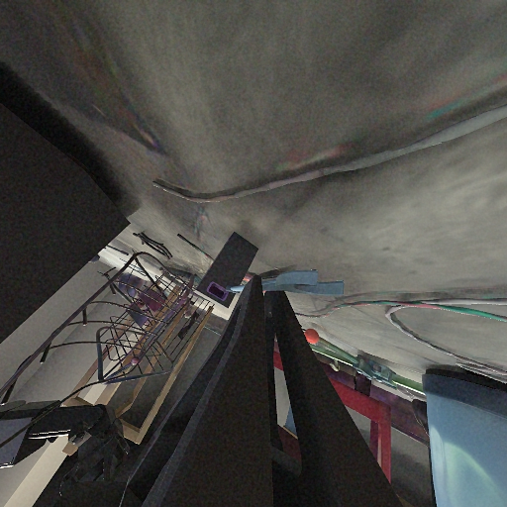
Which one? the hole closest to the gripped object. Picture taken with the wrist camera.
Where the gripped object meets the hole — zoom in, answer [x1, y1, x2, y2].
[180, 230, 280, 330]
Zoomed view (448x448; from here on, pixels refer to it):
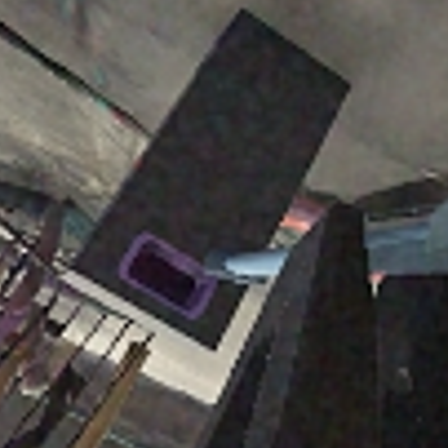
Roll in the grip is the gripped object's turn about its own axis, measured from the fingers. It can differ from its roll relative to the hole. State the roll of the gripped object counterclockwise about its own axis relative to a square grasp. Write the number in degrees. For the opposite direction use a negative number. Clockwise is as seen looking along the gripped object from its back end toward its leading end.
5
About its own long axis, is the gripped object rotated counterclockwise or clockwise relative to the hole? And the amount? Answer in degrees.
16° counterclockwise
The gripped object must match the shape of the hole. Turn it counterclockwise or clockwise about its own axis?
Clockwise
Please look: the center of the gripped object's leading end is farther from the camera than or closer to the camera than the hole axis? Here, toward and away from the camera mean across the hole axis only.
Farther
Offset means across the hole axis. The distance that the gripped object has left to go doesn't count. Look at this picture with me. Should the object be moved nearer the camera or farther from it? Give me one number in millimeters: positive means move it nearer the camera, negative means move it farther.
+9.7 mm
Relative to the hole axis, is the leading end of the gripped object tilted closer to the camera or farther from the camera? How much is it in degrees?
6° farther
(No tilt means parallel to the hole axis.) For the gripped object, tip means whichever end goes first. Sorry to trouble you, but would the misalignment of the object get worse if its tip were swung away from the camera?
Yes
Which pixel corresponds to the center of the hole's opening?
[169, 275]
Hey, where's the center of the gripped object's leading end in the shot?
[230, 267]
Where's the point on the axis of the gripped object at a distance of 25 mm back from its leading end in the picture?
[259, 265]
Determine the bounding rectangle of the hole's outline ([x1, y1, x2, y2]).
[123, 237, 212, 314]
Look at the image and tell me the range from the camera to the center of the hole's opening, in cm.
17.5 cm
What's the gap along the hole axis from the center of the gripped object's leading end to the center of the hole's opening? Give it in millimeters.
Can't tell exactly when looking along the axis: probably 0 to 19 mm. A look from the side would help.
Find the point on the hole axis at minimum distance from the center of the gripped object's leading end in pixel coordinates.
[186, 270]
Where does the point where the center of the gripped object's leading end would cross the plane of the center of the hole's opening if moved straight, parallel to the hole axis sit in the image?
[210, 273]
